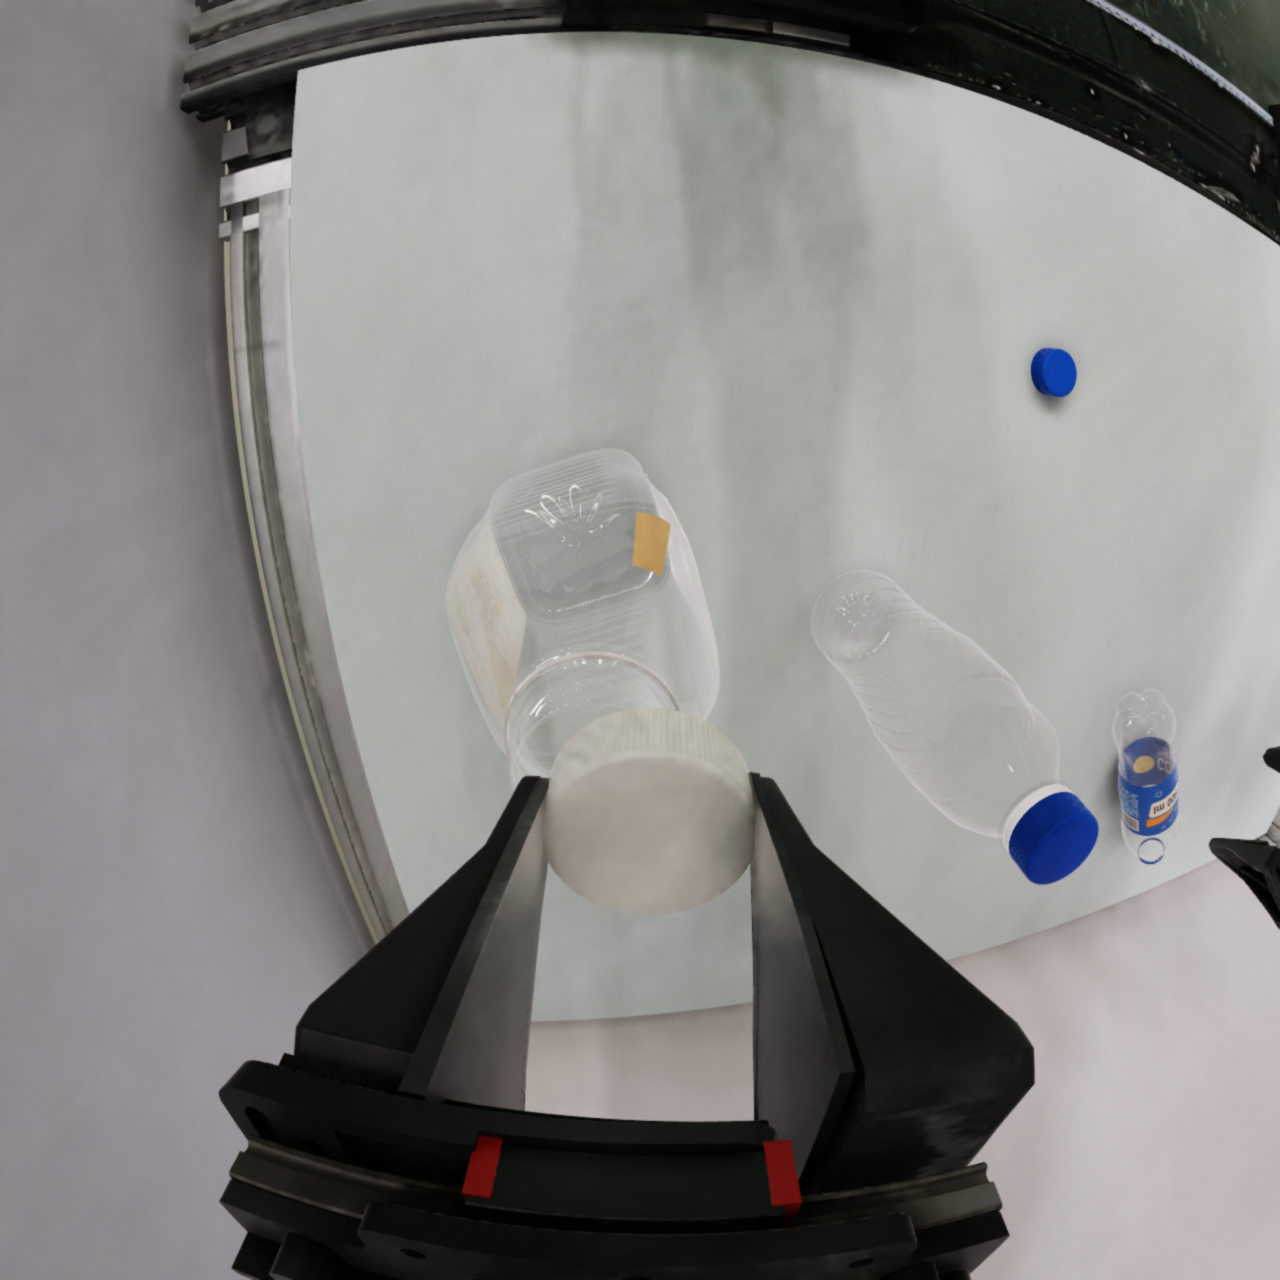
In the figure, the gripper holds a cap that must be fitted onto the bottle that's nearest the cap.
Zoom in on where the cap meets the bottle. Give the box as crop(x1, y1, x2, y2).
crop(430, 580, 830, 980)
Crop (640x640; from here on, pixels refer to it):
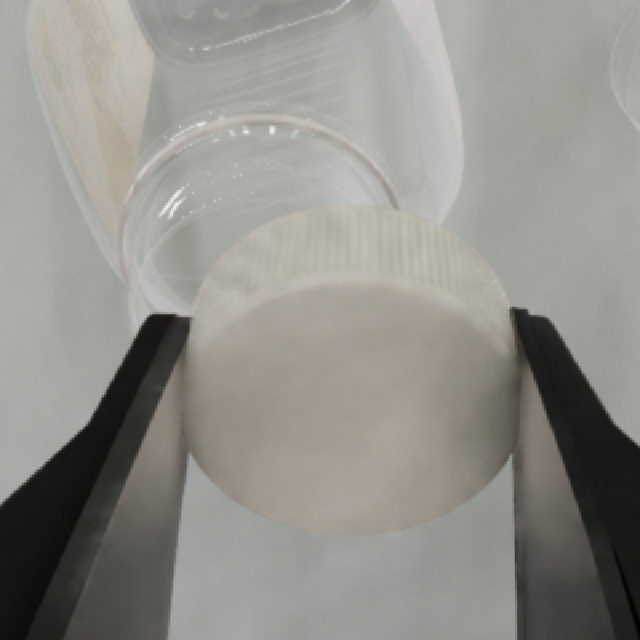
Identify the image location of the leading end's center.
(351,344)
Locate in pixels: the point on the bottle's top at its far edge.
(282,414)
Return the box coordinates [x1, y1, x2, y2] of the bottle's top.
[130, 192, 403, 412]
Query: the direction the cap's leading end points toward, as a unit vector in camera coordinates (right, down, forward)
[0.02, -0.38, 0.92]
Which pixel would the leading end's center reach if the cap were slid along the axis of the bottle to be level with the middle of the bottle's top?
(346,319)
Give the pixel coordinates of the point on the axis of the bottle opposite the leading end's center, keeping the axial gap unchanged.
(267,336)
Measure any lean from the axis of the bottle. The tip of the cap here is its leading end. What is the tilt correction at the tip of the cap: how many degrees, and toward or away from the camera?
1.8° toward the camera
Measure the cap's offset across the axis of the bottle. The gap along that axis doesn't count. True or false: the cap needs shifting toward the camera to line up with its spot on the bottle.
True
